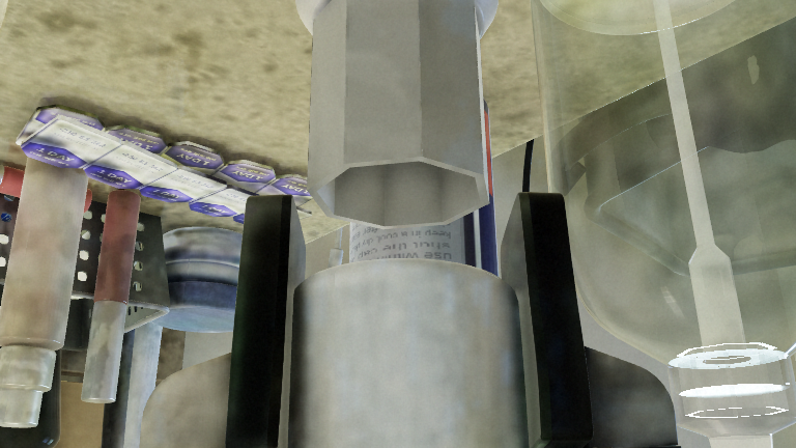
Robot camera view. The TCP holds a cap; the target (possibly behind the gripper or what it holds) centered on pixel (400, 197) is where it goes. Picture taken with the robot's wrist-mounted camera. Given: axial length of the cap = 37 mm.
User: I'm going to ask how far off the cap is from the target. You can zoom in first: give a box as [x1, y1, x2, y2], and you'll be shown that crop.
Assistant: [210, 30, 620, 440]
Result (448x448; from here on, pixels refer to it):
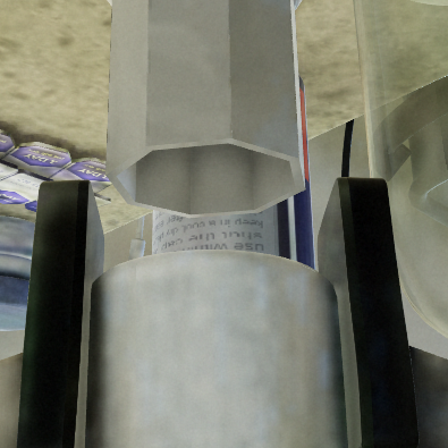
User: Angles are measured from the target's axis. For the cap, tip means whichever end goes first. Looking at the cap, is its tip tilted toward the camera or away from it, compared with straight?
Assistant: away
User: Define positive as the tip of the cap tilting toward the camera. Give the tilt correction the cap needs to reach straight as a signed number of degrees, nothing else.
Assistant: 4
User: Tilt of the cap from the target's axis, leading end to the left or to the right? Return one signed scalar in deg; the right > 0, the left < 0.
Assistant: 0
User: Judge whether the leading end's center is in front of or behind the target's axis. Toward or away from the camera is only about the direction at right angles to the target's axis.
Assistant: behind
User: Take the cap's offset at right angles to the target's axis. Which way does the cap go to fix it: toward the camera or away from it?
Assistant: Toward the camera, 2 mm.
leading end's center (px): [211, 288]
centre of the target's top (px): [207, 182]
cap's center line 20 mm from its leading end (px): [212, 431]
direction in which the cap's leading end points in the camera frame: [0.00, -0.91, 0.42]
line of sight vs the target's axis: 67°
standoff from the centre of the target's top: 16 mm
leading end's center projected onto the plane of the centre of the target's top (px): [210, 188]
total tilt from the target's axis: 4°
